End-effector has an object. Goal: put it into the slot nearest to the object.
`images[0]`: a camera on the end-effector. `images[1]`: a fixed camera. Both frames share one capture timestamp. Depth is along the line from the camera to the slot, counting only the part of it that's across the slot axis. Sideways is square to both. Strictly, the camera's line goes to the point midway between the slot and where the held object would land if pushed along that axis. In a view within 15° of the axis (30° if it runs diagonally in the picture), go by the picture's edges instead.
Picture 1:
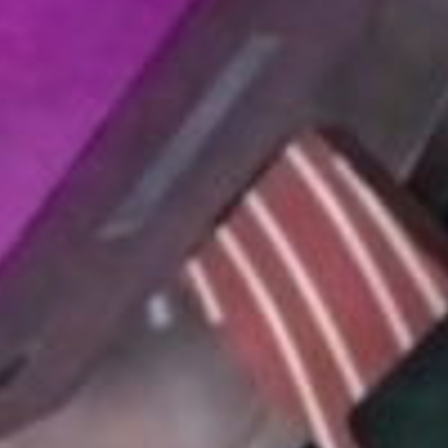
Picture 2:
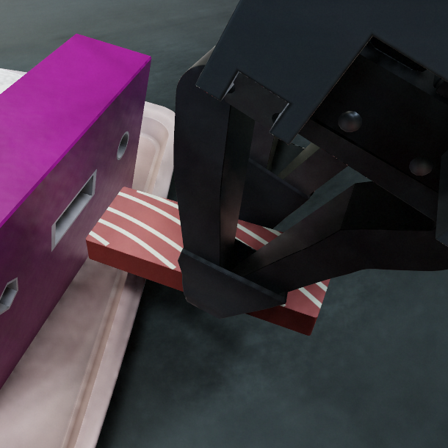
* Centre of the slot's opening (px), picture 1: [190, 138]
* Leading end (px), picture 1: [258, 199]
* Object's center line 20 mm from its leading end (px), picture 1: [363, 320]
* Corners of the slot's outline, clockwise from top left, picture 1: [242, 51], [270, 51], [143, 216], [109, 225]
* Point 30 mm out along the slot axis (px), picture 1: [371, 299]
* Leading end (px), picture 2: [105, 221]
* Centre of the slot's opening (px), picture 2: [75, 208]
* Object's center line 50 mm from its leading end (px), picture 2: [250, 267]
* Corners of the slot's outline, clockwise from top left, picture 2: [93, 174], [91, 196], [55, 245], [55, 223]
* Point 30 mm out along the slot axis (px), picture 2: [157, 239]
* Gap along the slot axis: 11.4 mm
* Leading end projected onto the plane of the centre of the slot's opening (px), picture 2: [74, 209]
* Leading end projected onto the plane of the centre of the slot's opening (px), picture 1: [191, 138]

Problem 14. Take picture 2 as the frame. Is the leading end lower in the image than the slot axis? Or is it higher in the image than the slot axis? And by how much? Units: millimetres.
Lower, 0.4 mm

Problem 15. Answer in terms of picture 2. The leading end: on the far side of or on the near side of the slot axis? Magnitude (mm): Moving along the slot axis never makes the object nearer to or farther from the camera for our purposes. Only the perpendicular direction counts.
Far side, 0.2 mm

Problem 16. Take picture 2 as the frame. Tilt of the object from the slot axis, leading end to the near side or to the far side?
Far side

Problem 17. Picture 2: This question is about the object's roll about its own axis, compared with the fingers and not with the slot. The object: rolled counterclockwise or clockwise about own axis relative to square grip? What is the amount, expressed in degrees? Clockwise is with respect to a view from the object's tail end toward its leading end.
Counterclockwise, 6°

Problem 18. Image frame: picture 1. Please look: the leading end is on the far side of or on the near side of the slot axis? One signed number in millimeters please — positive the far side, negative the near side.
+0.4
